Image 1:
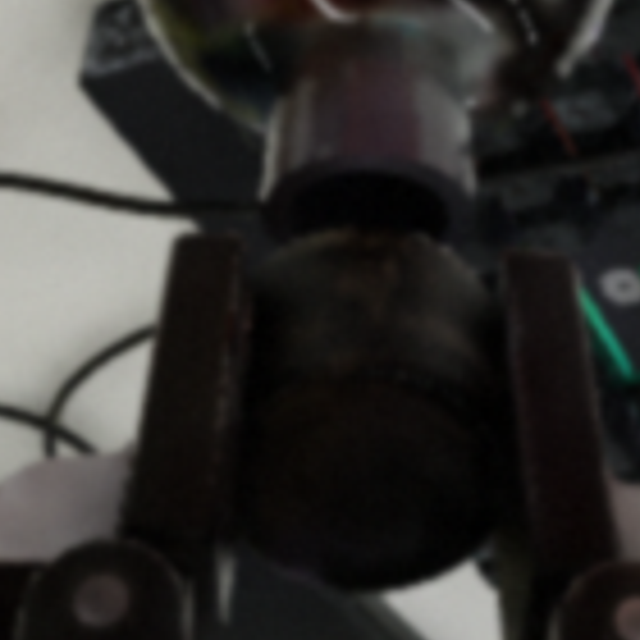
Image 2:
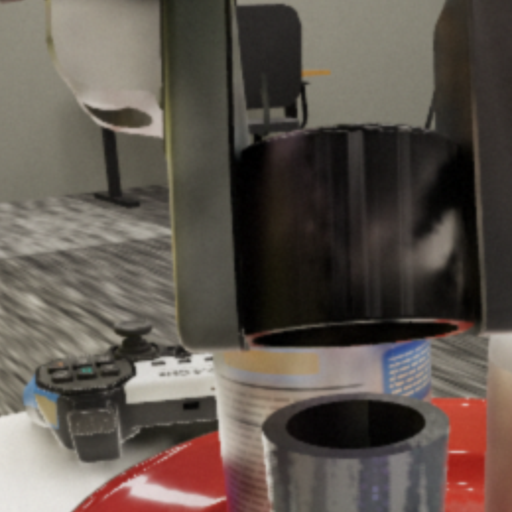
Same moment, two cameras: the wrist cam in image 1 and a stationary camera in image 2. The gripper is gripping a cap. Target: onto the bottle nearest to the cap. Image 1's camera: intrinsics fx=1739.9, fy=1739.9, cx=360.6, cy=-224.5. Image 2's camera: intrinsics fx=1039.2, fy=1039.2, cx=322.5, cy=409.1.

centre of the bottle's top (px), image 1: [368, 218]
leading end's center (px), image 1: [364, 338]
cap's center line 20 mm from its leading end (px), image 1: [363, 484]
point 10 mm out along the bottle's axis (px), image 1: [365, 304]
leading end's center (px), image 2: [355, 336]
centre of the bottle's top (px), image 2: [355, 422]
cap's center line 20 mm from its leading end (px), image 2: [344, 159]
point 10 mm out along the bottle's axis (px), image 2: [352, 341]
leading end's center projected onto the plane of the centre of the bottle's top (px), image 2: [358, 432]
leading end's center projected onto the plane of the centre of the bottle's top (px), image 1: [367, 237]
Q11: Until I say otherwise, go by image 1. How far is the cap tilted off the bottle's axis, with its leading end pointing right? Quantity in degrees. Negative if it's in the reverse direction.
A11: -1
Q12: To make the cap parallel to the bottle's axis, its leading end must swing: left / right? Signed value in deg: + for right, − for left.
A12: 1
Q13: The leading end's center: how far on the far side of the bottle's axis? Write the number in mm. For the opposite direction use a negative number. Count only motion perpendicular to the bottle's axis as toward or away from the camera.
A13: 3.5
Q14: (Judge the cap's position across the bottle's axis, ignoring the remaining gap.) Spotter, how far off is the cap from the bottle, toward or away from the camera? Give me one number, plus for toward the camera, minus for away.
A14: -3.5 mm
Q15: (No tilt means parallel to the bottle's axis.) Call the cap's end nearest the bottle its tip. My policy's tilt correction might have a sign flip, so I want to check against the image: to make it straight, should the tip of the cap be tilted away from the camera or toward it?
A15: The tip should be tilted toward the camera.
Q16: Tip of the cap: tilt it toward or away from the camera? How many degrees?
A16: Toward, 21°
